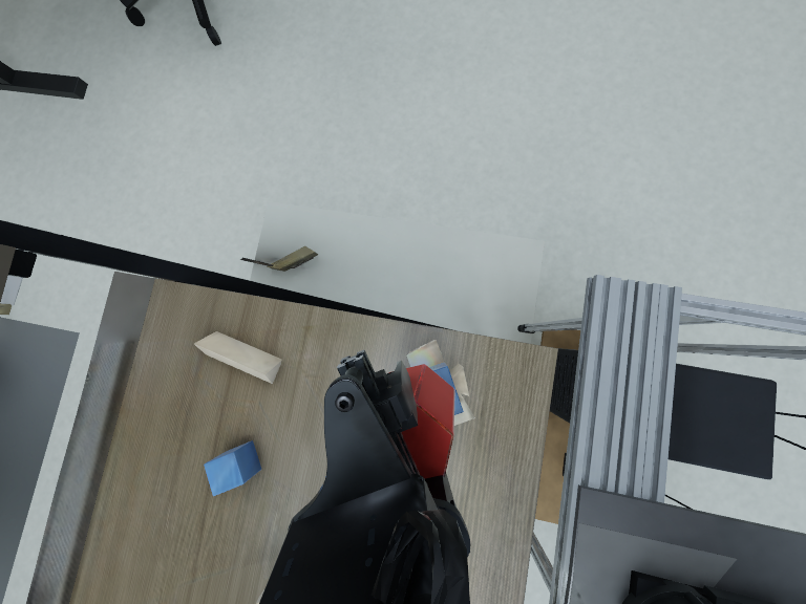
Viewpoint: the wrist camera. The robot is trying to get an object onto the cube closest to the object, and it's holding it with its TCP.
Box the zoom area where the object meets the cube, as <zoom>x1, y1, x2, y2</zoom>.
<zoom>350, 310, 530, 490</zoom>
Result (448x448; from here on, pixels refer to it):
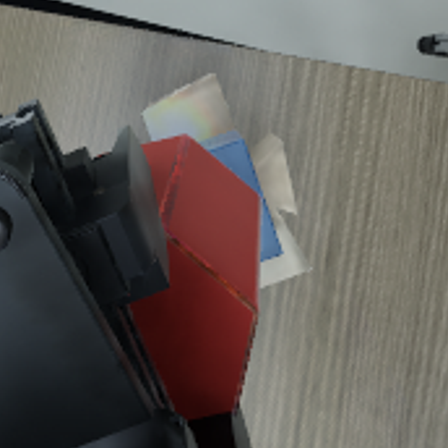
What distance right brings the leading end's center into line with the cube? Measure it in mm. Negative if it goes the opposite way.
9
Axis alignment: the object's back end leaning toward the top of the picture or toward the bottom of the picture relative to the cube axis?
down
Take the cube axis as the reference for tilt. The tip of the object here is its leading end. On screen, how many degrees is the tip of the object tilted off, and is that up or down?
18°, up
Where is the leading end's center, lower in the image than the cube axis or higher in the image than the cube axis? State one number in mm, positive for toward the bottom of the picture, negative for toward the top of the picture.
-2
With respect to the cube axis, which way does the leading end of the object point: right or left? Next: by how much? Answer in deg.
6 degrees right
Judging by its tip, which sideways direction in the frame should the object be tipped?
Left
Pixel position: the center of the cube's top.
x=206, y=215
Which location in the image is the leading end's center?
x=169, y=220
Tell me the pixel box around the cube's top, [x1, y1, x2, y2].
[129, 137, 285, 294]
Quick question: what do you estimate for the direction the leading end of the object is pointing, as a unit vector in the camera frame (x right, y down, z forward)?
[0.18, -0.21, 0.96]
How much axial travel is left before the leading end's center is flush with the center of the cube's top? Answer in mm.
Hard to tell from nearly end-on: roughly 6 to 26 mm. A side view would settle it.
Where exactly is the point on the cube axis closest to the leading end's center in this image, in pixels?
x=208, y=229
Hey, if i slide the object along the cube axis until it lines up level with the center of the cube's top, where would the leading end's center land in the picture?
x=171, y=206
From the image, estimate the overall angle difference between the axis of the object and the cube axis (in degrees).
20
